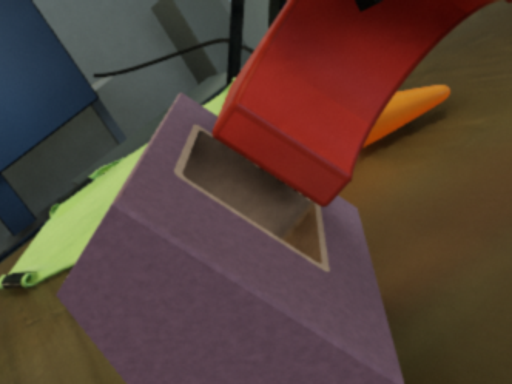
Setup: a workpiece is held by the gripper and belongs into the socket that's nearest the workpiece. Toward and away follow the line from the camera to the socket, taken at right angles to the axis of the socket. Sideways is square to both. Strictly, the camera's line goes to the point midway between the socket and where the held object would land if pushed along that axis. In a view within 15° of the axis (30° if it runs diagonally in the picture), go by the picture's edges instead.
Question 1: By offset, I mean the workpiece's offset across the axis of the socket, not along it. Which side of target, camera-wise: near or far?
Far.
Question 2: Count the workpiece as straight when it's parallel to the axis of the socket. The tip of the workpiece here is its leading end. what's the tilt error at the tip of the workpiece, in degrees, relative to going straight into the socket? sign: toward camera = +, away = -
-8.8°
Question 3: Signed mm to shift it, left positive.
-2.9 mm
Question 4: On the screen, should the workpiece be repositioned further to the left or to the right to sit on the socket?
It should be repositioned further to the right.
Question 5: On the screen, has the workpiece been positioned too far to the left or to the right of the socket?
It has been positioned too far to the left.
